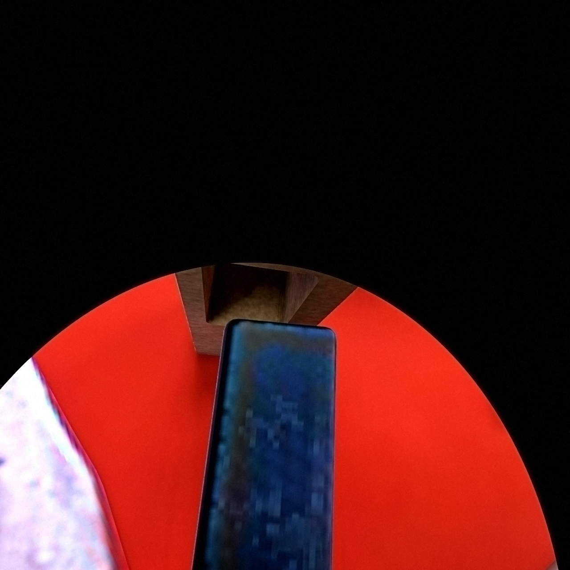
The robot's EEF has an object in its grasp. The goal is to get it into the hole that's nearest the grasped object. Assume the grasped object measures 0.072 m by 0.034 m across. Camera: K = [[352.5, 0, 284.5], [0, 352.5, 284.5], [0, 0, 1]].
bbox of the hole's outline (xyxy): [200, 258, 322, 332]
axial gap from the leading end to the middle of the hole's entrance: 14 mm
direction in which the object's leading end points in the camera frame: [0.07, -0.93, 0.35]
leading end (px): (275, 342)

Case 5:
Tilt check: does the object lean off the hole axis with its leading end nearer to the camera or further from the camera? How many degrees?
nearer, 1 deg

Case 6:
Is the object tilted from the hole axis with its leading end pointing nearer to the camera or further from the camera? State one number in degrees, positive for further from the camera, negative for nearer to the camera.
-1

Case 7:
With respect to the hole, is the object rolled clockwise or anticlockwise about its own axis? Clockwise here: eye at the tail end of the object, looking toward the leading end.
anticlockwise
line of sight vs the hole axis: 72 deg

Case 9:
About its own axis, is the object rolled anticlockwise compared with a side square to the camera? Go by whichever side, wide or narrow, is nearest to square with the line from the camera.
no
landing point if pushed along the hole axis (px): (277, 308)
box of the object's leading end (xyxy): [228, 315, 336, 359]
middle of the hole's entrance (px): (251, 305)

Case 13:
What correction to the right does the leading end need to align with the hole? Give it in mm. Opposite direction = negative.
-11

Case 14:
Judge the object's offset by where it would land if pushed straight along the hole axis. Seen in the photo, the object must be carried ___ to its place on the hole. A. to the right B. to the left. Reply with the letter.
B
